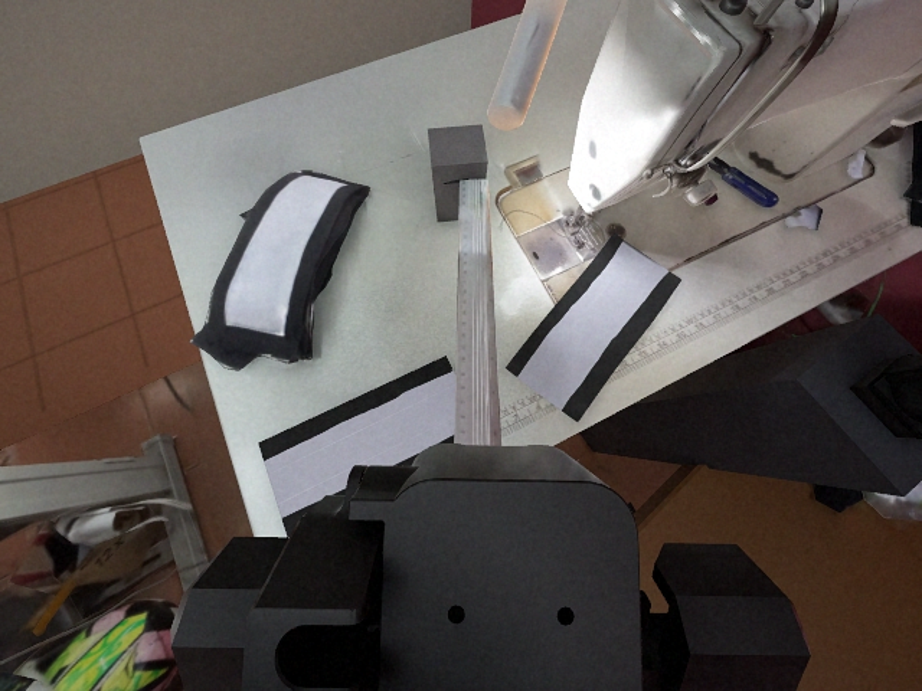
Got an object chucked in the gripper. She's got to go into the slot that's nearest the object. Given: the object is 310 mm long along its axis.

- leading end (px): (473, 180)
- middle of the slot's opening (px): (458, 181)
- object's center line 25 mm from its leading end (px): (474, 196)
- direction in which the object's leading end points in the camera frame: [0.01, -0.88, 0.47]
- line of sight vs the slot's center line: 48°
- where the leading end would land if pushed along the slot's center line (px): (473, 178)
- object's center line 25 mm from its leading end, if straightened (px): (476, 200)

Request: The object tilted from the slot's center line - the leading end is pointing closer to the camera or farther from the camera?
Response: farther

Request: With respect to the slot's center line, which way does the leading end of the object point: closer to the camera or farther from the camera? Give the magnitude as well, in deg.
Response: 13° farther

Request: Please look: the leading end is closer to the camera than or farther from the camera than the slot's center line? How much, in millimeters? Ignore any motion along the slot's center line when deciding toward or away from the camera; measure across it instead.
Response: 1 mm closer
